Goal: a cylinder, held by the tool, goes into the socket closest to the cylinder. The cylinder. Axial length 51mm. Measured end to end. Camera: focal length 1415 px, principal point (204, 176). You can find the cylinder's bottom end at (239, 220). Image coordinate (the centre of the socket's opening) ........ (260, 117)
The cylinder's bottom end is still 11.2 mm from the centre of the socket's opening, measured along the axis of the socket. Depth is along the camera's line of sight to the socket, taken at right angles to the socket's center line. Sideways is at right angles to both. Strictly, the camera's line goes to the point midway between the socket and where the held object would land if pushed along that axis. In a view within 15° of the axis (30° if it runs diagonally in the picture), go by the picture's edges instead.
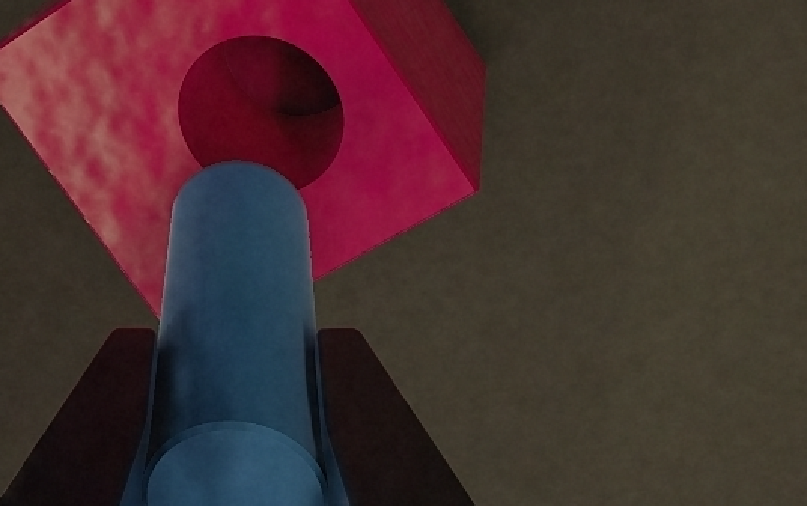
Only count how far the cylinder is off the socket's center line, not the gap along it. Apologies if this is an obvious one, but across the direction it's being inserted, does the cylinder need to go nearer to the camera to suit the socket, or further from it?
nearer

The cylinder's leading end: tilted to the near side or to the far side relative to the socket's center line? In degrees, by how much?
Near side, 1°

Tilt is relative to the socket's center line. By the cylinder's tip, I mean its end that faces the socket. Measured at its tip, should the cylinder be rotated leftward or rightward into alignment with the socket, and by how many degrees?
Rightward, 11°

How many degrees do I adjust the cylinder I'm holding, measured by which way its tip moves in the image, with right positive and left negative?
11°

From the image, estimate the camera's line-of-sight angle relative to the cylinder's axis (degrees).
28°

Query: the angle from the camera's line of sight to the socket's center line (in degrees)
21°

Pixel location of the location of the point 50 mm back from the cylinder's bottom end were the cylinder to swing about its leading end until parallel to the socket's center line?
(138, 448)

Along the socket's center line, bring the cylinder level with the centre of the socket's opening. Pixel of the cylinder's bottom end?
(255, 185)

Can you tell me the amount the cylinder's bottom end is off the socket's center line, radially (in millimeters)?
9.1 mm
